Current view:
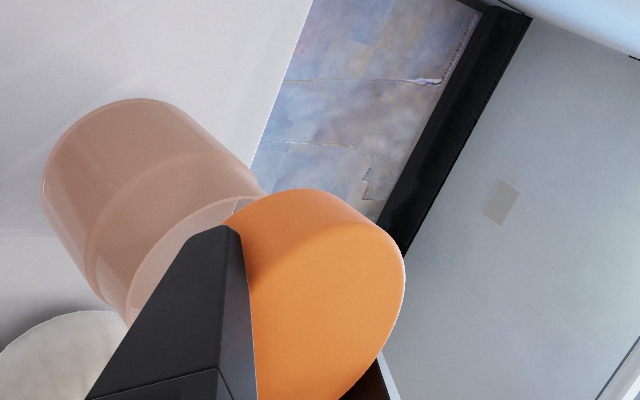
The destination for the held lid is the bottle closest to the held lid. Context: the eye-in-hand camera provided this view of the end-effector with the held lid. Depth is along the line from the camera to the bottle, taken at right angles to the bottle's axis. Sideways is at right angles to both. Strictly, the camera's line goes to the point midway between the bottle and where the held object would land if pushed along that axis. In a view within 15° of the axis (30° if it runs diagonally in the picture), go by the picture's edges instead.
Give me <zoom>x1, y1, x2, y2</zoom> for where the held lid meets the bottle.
<zoom>40, 40, 400, 400</zoom>
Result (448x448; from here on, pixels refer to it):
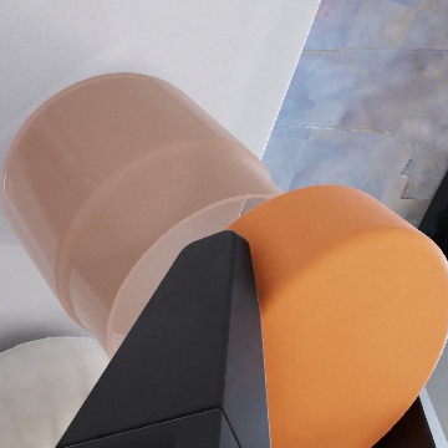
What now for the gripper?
Swing the held lid's rear end 7° to the far side, pivoting on its leading end. Move the held lid 0.7 cm left. Then guide it straight on.
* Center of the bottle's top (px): [220, 295]
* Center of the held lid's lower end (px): [289, 315]
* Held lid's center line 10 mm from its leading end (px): [319, 344]
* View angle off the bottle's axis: 52°
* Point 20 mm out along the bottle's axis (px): [276, 358]
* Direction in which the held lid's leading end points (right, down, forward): [-0.60, -0.43, 0.67]
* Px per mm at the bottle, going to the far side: 3.0
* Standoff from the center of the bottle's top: 1.5 cm
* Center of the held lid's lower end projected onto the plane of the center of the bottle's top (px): [247, 270]
